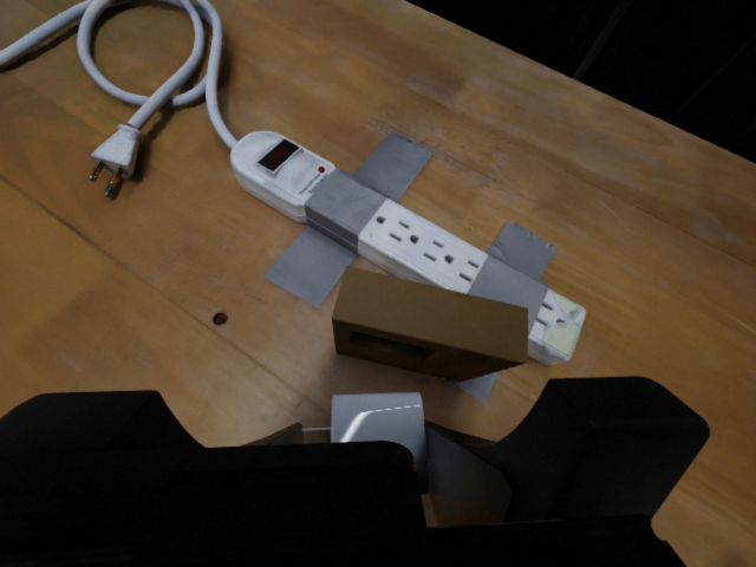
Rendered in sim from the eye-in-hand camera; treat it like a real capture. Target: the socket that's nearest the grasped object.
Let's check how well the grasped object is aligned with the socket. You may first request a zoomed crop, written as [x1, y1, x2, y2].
[300, 290, 490, 480]
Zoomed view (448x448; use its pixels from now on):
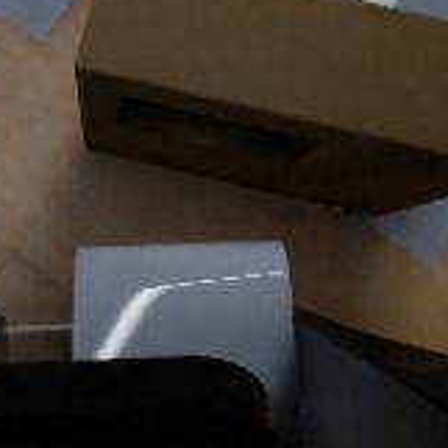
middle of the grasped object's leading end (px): [178, 245]
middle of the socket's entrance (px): [211, 132]
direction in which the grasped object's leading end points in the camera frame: [-0.04, -0.92, 0.40]

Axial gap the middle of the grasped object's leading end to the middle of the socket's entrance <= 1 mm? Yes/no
no
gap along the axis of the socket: 23.5 mm
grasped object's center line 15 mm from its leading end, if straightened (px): [163, 322]
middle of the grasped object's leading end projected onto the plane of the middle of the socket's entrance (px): [200, 136]

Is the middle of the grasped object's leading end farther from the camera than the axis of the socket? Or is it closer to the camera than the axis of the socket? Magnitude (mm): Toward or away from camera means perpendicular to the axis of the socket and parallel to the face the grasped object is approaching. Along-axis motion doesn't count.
Unclear from this view: somewhere between 3.0 mm farther and 14.0 mm farther. I'd look again from closer, or from another side.

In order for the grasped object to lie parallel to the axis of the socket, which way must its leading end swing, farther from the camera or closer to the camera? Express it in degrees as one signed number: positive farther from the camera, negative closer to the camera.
1

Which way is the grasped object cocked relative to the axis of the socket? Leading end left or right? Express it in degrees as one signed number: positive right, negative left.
-14

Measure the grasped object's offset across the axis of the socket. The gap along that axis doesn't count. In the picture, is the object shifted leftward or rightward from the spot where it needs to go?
It's shifted leftward.

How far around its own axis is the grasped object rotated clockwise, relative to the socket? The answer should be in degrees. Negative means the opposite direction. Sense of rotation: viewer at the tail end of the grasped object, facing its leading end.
-3

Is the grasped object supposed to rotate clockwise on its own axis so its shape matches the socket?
yes
